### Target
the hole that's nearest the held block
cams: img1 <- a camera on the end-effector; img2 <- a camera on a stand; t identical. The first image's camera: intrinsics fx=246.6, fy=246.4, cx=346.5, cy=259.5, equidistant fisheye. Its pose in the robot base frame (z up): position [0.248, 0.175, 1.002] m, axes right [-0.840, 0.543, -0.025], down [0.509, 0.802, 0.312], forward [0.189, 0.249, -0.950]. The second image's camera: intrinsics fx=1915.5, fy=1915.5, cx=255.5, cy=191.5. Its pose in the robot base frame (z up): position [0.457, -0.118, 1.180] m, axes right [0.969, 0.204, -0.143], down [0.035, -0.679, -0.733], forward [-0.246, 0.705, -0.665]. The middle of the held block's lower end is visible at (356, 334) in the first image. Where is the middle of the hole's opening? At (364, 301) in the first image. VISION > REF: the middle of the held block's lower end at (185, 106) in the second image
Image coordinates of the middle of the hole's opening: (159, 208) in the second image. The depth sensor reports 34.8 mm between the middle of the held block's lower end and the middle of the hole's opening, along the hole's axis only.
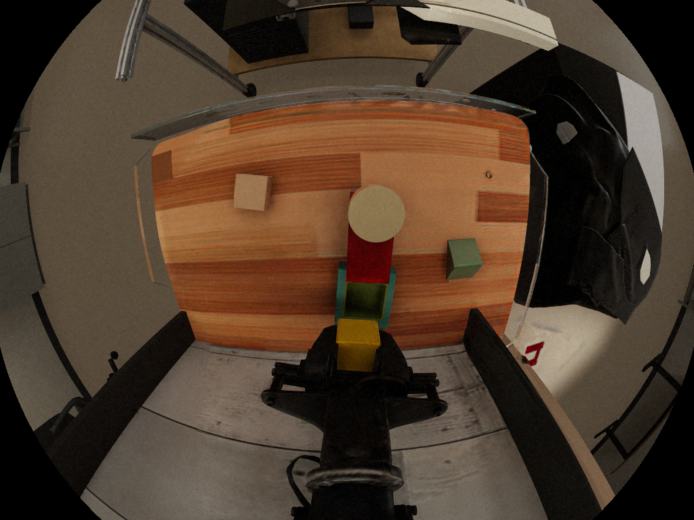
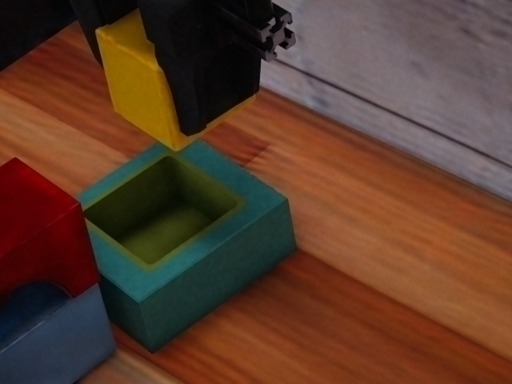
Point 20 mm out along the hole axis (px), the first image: (365, 312)
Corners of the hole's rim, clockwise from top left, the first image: (347, 282), (386, 284), (381, 318), (344, 316)
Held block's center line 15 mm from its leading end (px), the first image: (356, 347)
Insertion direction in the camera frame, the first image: [0.02, -0.31, 0.95]
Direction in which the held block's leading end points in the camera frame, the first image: [0.02, -0.32, 0.95]
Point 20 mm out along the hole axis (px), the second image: (147, 157)
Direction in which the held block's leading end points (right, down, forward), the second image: [0.14, 0.74, 0.66]
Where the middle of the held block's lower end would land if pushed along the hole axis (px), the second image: (205, 197)
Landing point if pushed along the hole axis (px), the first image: (355, 312)
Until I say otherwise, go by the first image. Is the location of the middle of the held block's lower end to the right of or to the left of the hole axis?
Left
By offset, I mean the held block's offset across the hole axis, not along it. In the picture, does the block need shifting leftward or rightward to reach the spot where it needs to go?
It needs shifting rightward.
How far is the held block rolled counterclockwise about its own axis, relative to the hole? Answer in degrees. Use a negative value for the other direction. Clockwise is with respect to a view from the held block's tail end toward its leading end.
0.5
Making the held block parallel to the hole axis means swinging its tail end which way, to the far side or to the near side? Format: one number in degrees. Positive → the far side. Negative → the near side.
-0.6
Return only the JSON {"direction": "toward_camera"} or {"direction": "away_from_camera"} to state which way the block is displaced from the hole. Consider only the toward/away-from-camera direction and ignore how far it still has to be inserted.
{"direction": "away_from_camera"}
